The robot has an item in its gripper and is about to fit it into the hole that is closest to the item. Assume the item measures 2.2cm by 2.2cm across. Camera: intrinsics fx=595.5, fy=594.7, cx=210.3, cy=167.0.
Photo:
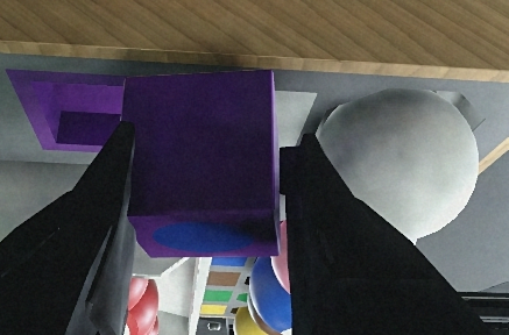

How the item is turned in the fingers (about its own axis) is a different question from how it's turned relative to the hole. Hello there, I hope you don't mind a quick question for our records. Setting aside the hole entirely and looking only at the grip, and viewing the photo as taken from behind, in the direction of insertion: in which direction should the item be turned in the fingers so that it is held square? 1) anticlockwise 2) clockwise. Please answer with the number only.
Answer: 2
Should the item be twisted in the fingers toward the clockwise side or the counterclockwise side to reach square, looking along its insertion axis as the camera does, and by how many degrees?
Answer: the clockwise side, 10 degrees
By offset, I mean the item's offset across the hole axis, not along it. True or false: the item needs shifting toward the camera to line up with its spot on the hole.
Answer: False
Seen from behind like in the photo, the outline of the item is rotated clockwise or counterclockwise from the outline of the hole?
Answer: counterclockwise
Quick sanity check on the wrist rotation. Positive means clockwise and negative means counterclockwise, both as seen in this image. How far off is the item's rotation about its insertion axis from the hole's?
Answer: -12°
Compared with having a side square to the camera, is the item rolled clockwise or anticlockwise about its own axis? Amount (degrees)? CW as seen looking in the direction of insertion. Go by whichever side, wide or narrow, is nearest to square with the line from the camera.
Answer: 9° anticlockwise
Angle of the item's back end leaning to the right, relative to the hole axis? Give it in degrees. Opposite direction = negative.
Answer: 0
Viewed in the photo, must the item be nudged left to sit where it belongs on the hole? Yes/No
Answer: Yes
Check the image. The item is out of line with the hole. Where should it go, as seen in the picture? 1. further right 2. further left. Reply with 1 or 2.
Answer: 2
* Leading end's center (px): (207, 107)
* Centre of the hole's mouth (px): (109, 118)
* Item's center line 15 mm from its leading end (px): (204, 194)
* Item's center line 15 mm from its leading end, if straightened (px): (204, 194)
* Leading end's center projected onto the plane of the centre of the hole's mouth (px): (209, 70)
